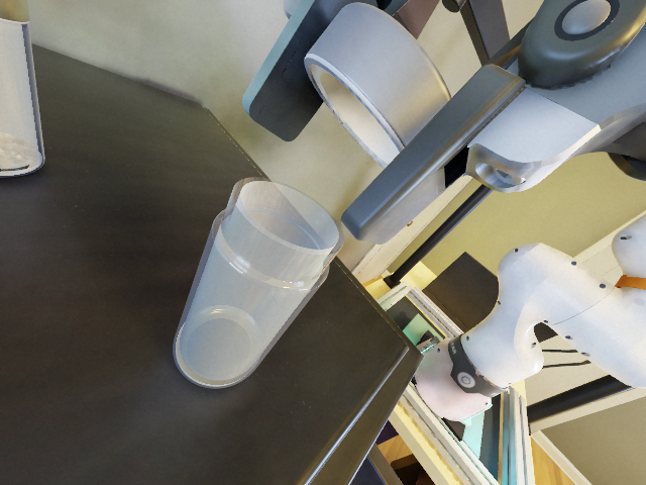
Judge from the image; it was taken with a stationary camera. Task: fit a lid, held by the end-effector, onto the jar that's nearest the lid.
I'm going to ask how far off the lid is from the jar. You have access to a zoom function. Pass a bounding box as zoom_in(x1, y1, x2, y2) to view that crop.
zoom_in(150, 0, 540, 390)
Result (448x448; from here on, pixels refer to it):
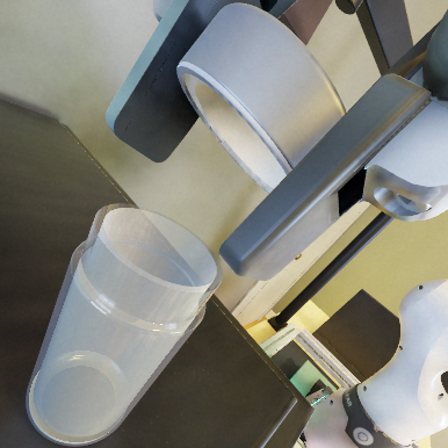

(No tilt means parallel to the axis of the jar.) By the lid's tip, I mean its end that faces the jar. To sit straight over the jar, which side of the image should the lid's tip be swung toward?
Right

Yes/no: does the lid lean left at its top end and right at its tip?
no

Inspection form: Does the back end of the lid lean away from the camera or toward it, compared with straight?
The back end leans 13° away from the camera.

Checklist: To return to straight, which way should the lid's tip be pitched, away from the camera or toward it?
The tip should be pitched 13° away from the camera.

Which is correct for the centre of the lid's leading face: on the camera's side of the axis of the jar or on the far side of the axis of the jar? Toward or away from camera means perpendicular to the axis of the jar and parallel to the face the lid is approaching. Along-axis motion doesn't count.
far side

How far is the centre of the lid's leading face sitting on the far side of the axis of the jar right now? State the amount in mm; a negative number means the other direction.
6.3

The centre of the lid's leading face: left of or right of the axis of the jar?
right

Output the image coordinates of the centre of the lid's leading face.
[240, 148]

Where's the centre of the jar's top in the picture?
[148, 274]

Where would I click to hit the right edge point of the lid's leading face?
[296, 212]

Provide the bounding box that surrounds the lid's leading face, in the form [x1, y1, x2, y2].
[175, 64, 304, 212]

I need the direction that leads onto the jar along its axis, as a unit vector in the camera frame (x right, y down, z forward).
[-0.50, 0.72, 0.49]

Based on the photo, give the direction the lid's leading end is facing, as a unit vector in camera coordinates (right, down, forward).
[-0.70, 0.67, 0.25]

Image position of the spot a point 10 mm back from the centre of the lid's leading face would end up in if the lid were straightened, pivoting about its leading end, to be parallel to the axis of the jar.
[265, 107]

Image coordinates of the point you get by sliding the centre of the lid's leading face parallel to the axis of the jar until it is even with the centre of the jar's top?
[166, 272]

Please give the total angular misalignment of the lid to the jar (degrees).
18°
